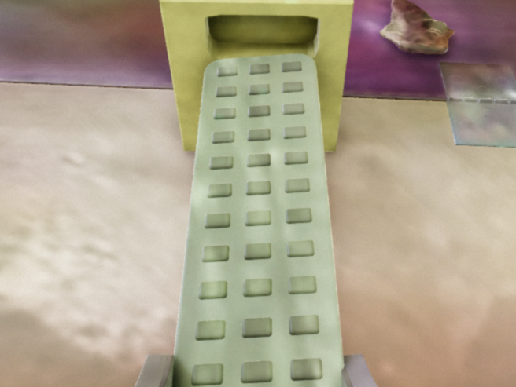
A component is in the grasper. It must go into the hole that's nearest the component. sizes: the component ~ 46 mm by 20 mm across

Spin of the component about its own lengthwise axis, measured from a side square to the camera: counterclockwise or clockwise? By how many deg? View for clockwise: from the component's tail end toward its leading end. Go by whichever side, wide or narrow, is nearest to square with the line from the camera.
counterclockwise, 6 deg
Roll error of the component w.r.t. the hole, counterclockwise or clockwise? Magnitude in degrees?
counterclockwise, 5 deg
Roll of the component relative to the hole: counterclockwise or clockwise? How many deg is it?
counterclockwise, 5 deg
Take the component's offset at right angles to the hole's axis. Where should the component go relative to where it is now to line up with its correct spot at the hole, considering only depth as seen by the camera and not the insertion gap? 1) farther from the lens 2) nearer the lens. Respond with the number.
2
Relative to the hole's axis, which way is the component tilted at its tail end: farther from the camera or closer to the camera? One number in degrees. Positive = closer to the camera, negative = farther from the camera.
-1
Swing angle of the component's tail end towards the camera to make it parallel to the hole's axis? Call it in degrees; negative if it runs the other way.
1
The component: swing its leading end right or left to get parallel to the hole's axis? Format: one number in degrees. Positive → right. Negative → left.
0
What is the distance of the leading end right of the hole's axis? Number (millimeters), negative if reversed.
-0.2
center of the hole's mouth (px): [262, 38]
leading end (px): [261, 72]
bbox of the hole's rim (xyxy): [203, 14, 321, 60]
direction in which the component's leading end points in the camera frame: [-0.03, -0.78, 0.62]
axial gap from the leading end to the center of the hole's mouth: 3.2 mm
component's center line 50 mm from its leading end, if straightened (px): [260, 153]
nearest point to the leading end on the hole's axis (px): [262, 42]
